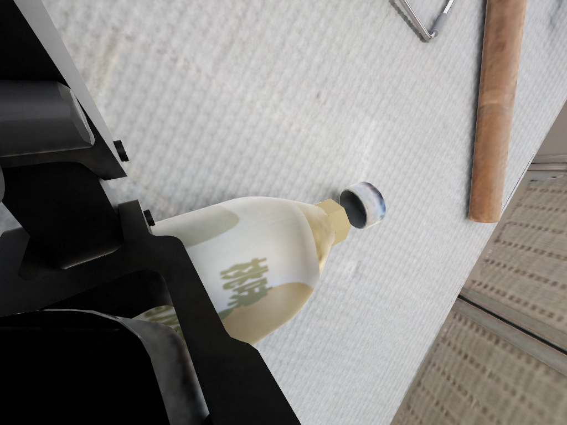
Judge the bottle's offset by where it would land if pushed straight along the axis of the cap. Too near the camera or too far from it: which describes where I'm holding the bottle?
Too near the camera.
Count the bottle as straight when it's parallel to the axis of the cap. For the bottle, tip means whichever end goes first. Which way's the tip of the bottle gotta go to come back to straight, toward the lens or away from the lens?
Toward
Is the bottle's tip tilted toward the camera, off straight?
No.
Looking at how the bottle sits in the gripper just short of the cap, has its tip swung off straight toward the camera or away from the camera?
Its tip has swung 14.8° away from the camera.
